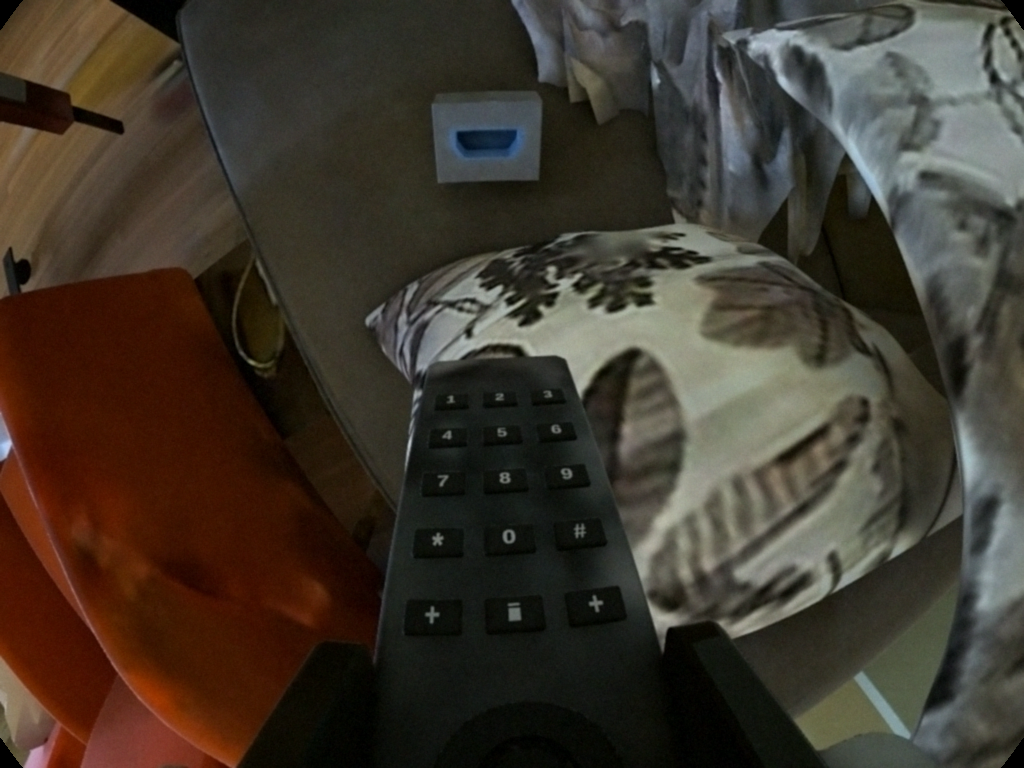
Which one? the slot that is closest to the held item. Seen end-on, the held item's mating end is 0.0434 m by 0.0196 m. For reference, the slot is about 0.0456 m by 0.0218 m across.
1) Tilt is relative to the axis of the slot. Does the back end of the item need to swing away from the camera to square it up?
Yes

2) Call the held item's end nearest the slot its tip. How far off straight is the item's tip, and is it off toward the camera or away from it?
19°, away from the camera

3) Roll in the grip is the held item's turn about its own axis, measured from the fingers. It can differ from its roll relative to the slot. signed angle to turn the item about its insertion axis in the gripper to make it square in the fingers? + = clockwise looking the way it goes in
-2°

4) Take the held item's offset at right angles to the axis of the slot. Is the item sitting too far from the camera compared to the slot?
Yes

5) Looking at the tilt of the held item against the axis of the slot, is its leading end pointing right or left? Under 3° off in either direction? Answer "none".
none

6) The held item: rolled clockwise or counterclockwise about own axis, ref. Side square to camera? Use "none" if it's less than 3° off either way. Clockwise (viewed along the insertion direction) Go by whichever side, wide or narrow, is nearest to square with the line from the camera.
none
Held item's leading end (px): (498, 385)
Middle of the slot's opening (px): (487, 143)
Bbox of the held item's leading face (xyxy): [430, 355, 563, 412]
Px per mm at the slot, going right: 1.4
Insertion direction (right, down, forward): [-0.06, -0.76, 0.64]
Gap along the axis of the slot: 222 mm
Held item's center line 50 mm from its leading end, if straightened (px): (506, 534)
